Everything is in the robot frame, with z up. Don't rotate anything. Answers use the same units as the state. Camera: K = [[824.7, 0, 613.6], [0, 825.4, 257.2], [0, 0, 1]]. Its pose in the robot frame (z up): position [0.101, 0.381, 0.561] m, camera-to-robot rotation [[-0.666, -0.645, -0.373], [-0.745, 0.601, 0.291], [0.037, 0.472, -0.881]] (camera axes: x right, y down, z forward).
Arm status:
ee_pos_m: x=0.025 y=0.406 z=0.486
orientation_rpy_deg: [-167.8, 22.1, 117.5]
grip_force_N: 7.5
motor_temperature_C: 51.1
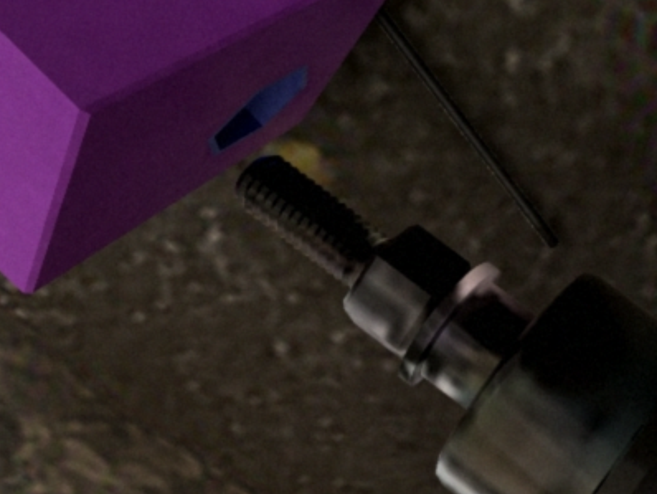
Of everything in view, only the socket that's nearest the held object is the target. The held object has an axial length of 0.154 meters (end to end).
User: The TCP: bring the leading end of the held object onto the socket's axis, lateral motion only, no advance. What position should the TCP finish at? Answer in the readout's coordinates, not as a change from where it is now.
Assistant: x=0.023 y=0.404 z=0.478
